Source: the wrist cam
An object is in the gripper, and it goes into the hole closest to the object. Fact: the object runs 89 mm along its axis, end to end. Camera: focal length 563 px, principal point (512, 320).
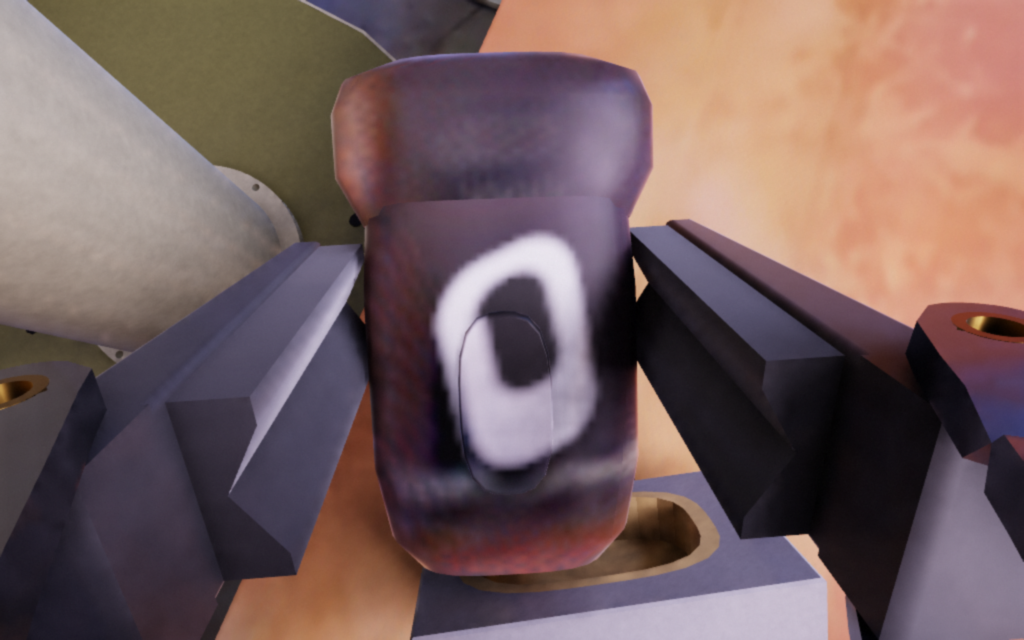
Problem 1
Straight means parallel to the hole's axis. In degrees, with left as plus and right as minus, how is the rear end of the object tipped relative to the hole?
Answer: -5°

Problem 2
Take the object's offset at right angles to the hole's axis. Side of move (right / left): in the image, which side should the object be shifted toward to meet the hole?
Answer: Right

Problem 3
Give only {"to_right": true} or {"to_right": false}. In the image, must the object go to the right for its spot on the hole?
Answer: {"to_right": true}

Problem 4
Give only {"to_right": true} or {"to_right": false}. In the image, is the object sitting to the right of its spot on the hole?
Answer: {"to_right": false}

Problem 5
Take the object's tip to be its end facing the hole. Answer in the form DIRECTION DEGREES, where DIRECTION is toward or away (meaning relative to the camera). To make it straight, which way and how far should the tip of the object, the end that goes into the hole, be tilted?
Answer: away 6

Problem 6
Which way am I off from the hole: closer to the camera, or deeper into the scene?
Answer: Closer to the camera.

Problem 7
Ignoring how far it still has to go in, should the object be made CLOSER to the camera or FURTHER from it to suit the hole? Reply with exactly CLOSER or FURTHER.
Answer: FURTHER

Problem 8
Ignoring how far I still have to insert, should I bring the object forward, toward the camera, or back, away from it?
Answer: I should bring it back.
